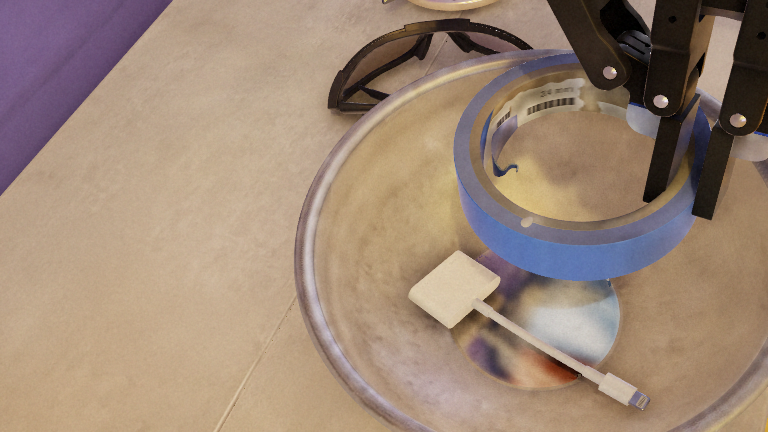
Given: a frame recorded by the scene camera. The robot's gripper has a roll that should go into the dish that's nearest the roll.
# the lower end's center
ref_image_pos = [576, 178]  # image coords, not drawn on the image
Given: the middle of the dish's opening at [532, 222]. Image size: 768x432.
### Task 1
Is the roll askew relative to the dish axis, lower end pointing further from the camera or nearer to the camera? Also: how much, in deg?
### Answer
0°
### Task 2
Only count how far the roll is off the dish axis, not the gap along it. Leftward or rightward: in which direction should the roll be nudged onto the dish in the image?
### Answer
Leftward
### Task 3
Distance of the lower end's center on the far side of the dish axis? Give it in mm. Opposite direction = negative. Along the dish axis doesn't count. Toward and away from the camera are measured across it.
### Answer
+21.0
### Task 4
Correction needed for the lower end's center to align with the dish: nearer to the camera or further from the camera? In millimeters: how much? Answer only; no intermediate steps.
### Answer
21.0 mm nearer
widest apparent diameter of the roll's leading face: 243 px
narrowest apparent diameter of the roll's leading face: 187 px
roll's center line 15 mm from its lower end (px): [577, 155]
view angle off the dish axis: 34°
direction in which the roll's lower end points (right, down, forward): [0.17, 0.57, 0.80]
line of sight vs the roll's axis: 38°
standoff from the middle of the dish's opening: 1.2 mm
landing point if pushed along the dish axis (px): [575, 180]
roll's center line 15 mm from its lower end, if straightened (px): [577, 155]
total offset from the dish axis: 26.7 mm
